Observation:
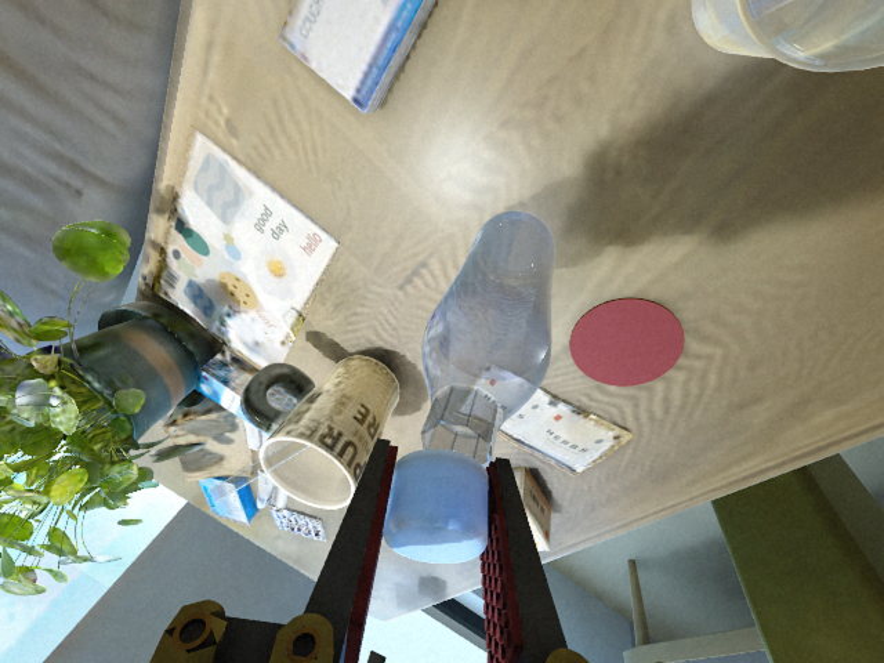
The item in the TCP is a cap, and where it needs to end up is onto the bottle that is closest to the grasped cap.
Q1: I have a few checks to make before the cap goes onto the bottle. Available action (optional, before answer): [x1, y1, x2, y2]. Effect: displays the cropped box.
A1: [350, 380, 550, 580]
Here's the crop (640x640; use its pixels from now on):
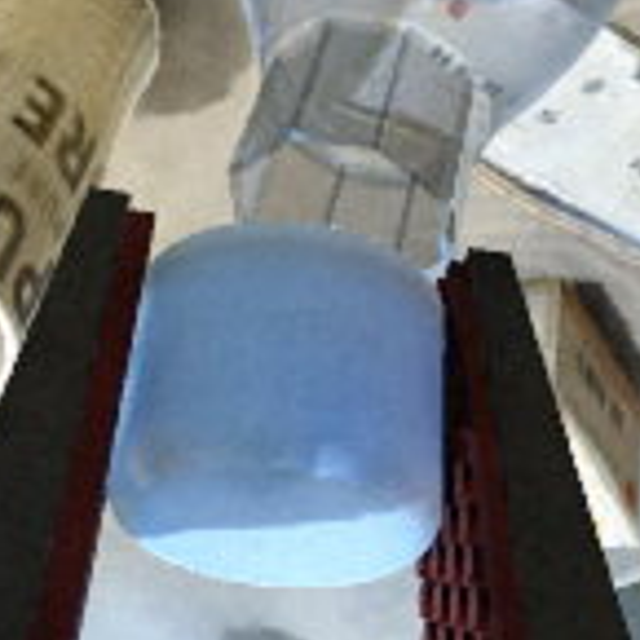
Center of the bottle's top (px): (339, 218)
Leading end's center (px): (290, 301)
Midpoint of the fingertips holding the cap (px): (282, 321)
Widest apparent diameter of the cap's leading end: 304 px
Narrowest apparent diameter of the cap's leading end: 160 px
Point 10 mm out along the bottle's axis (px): (317, 292)
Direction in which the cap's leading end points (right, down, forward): [0.07, -0.64, 0.77]
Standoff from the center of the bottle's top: 9.0 mm
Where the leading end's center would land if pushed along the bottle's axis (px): (311, 235)
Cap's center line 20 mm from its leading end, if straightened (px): (233, 479)
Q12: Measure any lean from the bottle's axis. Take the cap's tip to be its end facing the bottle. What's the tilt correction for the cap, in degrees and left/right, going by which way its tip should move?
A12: 12° right
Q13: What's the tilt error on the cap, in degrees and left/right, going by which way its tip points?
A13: 12° left
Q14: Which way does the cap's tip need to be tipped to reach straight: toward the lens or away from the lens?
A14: Away from the lens, by 6°.
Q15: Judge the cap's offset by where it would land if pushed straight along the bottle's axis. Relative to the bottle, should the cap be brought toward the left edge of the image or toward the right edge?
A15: It should be brought toward the right edge.
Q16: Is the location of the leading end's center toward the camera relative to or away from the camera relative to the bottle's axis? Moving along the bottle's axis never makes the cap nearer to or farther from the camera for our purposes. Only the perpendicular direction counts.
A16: Away
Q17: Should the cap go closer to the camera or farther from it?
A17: Closer
